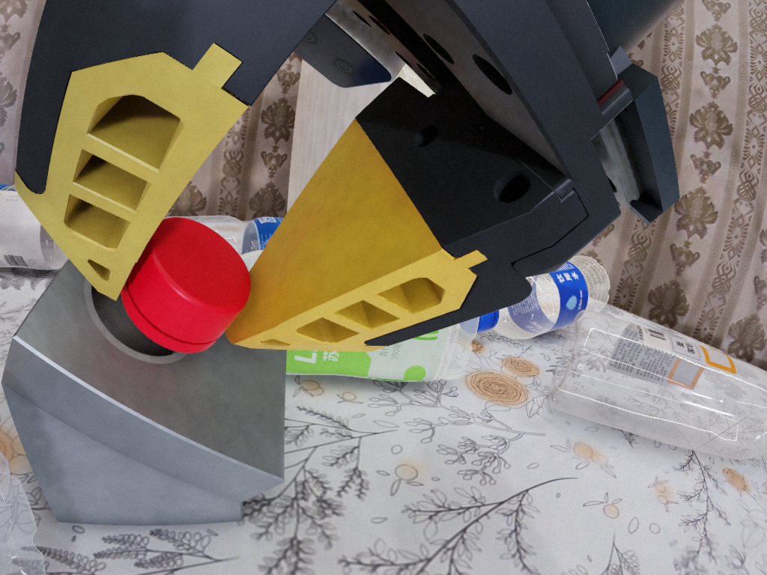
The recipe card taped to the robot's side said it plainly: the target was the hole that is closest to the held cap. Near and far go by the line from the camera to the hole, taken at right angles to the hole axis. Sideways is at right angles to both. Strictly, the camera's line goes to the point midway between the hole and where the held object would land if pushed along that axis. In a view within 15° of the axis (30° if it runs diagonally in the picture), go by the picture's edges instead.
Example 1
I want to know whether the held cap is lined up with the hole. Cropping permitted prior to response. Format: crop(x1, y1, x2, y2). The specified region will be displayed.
crop(20, 190, 290, 460)
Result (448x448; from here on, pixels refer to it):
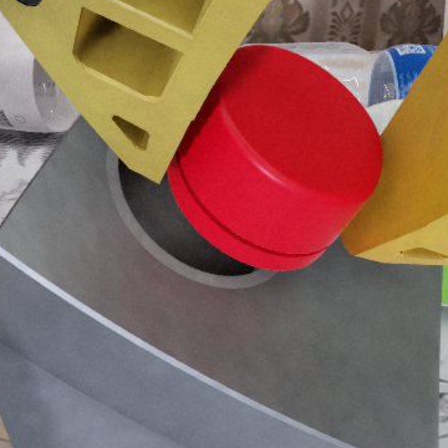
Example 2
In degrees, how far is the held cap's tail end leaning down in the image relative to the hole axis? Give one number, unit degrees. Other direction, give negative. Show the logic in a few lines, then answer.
Leading end at x=252, y=188
10 mm back along its center line: x=283, y=146
If it were straight, that would be at x=286, y=150
The difference has a component of 4.2 px up in the image
At about 6.8 px/mm, that's 4.2 / 6.8 = 0.6 mm
Its tail end leans asin(0.6 / 10) = 3° that way, so its leading end points down in the image
Answer: -3
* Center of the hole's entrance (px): x=206, y=187
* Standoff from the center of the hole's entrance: 8.5 mm
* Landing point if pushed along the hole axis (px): x=228, y=218
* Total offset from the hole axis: 6.2 mm
